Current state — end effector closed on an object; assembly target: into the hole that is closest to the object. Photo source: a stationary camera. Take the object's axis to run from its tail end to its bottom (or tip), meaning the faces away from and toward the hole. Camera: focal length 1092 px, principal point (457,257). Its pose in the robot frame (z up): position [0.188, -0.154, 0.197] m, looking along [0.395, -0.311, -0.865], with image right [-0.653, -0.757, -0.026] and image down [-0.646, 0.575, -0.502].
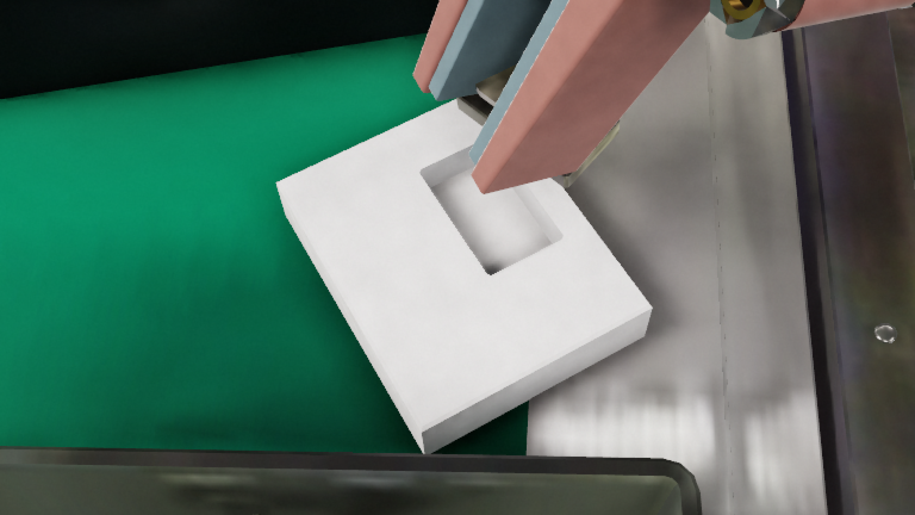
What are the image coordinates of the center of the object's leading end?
(537,118)
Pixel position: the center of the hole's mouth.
(490,203)
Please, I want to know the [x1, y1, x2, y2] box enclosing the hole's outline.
[417, 135, 565, 276]
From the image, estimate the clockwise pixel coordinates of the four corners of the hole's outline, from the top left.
(417,170), (491,135), (565,237), (488,276)
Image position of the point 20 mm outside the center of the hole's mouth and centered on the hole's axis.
(489,144)
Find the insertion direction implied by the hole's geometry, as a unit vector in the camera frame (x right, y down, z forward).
[0.03, 0.50, 0.86]
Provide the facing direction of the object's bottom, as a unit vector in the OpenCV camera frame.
[0.09, 0.36, 0.93]
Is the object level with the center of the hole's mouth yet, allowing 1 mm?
No
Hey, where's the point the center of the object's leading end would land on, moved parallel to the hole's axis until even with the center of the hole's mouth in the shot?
(533,186)
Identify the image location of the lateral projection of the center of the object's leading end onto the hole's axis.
(489,136)
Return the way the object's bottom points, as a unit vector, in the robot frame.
[0.07, -0.15, -0.99]
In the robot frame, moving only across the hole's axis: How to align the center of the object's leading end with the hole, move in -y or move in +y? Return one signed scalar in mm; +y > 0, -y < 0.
+9.2
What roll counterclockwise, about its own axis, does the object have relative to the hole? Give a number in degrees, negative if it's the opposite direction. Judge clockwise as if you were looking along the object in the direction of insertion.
+18
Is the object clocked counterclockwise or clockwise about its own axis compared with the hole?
Counterclockwise
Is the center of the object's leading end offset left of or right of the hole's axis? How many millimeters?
Right, 8.6 mm
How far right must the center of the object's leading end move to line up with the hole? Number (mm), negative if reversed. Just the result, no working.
-8.6
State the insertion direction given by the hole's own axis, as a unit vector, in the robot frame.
[0.00, 0.00, -1.00]
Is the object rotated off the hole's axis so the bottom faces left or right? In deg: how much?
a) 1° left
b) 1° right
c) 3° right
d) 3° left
c
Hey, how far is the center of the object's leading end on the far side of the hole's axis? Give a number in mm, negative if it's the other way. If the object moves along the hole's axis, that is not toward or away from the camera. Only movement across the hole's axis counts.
+4.3
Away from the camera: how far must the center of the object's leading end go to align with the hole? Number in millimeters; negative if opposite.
-4.3
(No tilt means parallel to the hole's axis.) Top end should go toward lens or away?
away
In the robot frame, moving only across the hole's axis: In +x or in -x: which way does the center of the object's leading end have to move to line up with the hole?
+x
